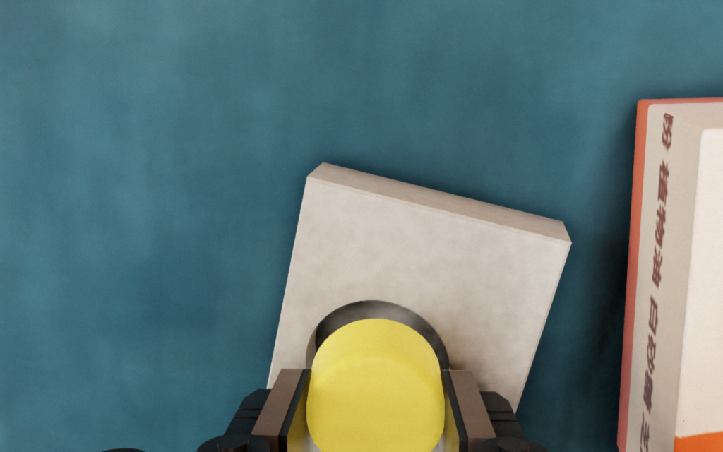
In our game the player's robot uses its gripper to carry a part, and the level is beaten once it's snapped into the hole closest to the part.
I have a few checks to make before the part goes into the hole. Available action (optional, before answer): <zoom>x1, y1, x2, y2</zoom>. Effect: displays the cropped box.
<zoom>250, 202, 500, 452</zoom>
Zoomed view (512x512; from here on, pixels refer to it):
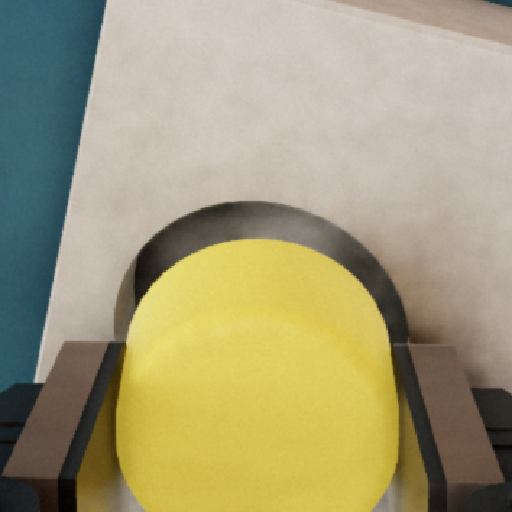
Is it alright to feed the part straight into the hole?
No. Tilt the part's tail end 8 deg to the left, pivoting on its leading end. Then slide it straight in.
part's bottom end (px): (257, 359)
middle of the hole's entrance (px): (259, 339)
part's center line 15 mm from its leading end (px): (257, 429)
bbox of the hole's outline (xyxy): [114, 200, 409, 471]
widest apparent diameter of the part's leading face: 264 px
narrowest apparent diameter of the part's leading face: 235 px
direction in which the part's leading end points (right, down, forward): [0.02, -0.29, 0.96]
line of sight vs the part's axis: 29 deg
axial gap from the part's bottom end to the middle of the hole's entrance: 3.4 mm
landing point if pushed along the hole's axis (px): (261, 344)
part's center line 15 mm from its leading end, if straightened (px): (237, 428)
